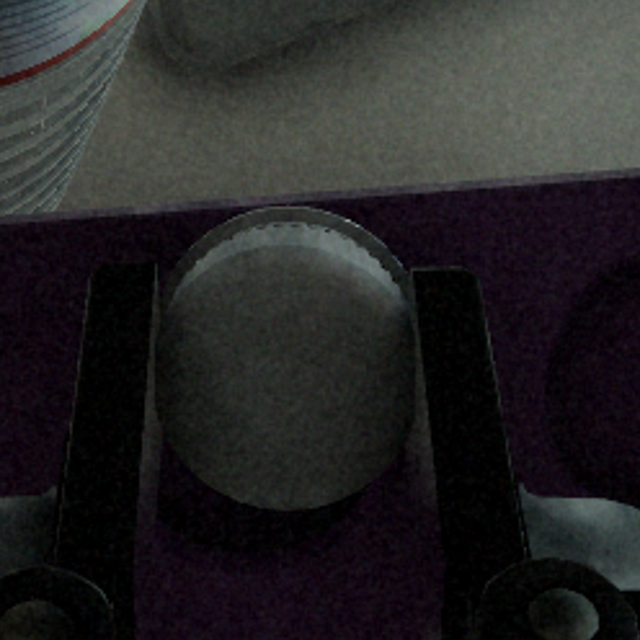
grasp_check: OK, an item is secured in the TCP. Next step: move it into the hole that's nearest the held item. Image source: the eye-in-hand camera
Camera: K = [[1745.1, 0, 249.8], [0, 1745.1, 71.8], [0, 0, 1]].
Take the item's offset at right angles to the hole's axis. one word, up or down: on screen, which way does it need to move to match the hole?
down
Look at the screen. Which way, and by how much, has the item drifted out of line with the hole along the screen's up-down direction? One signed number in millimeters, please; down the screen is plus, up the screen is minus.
-11.7 mm
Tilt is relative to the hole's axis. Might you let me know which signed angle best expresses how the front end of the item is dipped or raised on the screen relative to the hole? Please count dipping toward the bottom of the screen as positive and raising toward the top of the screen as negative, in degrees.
-6°
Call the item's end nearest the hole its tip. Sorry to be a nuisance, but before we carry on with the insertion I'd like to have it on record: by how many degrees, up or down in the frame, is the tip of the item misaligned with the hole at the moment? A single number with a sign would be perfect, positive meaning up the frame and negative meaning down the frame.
+6°
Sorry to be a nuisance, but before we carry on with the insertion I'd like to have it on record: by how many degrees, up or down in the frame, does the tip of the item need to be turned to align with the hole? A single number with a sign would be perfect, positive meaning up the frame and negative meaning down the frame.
-6°
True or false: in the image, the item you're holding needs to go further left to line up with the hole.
True
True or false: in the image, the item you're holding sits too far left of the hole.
False
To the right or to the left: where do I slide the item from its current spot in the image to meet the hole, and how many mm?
To the left, 5.2 mm
